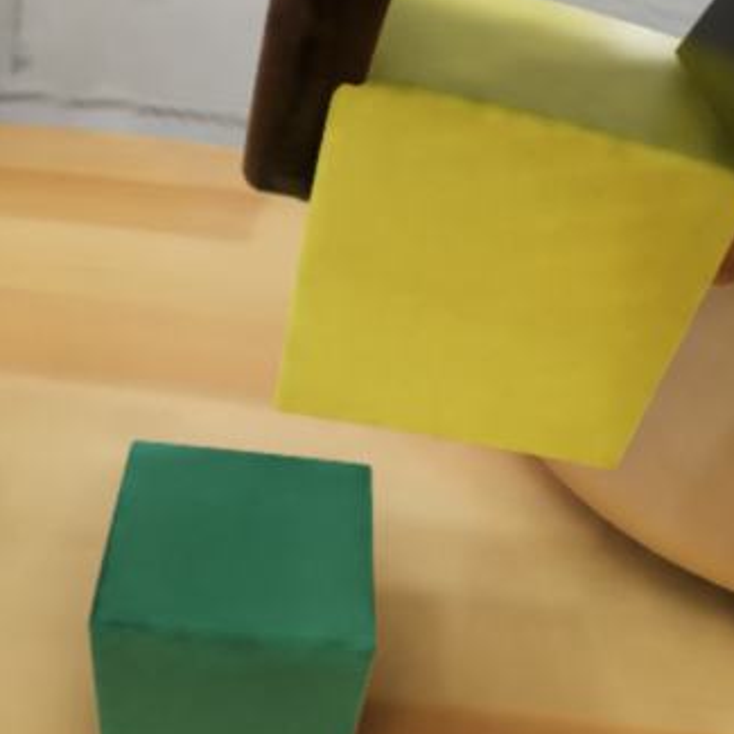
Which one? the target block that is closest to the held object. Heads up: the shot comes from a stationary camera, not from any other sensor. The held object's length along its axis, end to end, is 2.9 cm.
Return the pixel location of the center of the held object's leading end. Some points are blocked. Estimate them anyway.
[449, 337]

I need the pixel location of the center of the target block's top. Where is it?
[242, 533]

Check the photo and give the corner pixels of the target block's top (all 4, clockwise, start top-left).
[130, 436], [374, 461], [378, 650], [84, 625]

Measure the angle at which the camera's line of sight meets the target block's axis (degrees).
46

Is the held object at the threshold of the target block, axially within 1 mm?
No

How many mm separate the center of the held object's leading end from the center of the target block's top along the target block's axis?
28.2 mm

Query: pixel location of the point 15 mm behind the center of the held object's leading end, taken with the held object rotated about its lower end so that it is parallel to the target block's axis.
[491, 192]

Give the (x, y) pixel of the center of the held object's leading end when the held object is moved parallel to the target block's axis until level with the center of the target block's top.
[392, 553]

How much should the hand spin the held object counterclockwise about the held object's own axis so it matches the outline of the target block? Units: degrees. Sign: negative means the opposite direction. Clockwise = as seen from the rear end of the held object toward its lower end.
3

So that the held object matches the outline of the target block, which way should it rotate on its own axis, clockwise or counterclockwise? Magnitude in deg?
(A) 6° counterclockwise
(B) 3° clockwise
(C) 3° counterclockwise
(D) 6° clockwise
C

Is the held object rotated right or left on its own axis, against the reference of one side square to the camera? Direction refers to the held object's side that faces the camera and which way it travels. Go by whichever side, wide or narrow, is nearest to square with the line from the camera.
Right

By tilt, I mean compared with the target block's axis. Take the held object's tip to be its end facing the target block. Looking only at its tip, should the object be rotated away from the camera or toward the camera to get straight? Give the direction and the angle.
Toward the camera, 5°

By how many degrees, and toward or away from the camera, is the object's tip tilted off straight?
5 degrees, away from the camera.

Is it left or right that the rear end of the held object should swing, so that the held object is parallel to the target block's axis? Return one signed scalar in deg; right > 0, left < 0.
-1

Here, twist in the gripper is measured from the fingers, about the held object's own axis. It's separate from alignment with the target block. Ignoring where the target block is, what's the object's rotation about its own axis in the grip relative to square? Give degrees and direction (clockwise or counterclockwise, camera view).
2° clockwise

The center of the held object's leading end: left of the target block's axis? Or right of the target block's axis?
Right
